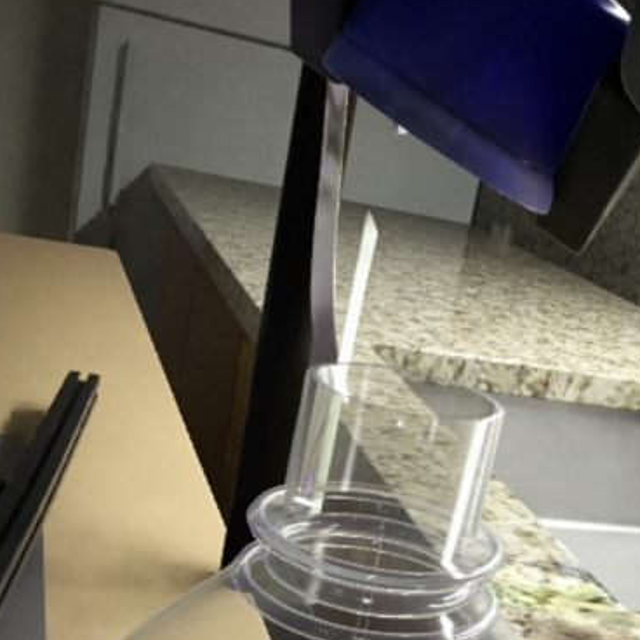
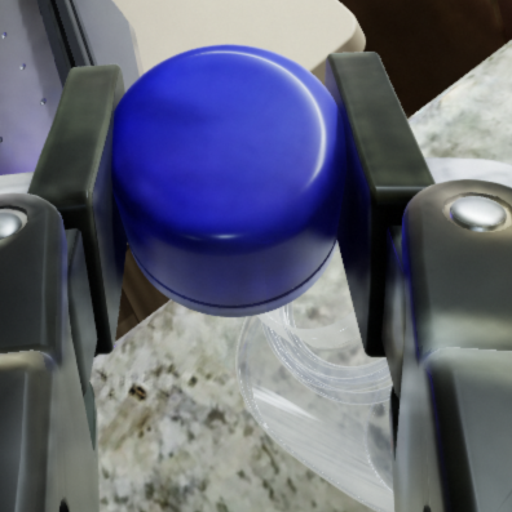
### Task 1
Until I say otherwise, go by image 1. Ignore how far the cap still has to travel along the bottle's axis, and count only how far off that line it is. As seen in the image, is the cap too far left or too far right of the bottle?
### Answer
Too far left
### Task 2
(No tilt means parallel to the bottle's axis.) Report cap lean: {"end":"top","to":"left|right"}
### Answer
{"end":"top","to":"right"}
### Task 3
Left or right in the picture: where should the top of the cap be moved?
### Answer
Left
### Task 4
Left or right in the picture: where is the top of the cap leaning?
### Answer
Right
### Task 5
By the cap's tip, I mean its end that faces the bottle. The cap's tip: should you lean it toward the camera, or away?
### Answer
toward
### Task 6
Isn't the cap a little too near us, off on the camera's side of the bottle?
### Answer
Yes
